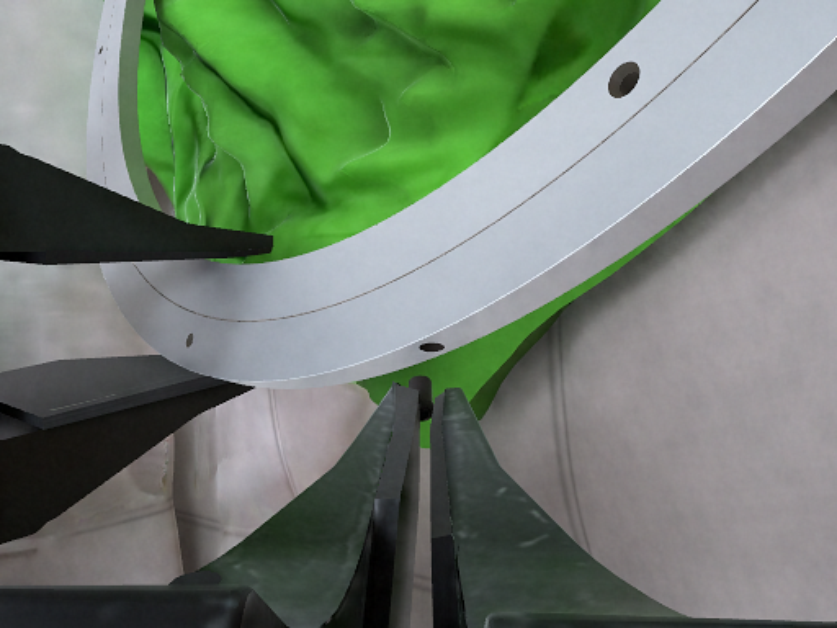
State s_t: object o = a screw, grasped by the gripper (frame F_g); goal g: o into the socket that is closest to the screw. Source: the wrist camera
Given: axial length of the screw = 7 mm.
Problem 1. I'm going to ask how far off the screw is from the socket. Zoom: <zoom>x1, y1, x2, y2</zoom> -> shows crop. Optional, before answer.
<zoom>350, 280, 520, 450</zoom>
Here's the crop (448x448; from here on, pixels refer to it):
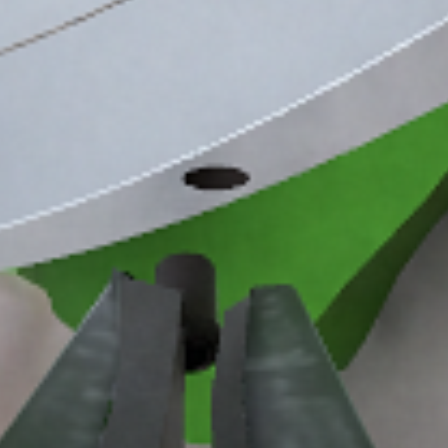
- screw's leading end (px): (185, 271)
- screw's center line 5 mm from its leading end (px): (187, 330)
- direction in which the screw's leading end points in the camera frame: [-0.02, -0.73, 0.69]
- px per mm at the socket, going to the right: 15.0
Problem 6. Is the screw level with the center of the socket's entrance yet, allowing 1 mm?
no
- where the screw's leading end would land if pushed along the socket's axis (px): (184, 207)
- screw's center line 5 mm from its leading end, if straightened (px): (186, 342)
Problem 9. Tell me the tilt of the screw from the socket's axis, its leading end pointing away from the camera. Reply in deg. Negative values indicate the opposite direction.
19.7
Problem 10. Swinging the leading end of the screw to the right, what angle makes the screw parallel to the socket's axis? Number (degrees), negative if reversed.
1.0
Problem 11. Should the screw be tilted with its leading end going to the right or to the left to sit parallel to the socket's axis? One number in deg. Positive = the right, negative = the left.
1.0
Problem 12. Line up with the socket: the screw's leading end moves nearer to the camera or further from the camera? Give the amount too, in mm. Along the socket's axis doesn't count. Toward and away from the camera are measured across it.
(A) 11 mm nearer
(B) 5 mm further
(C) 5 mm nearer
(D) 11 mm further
C
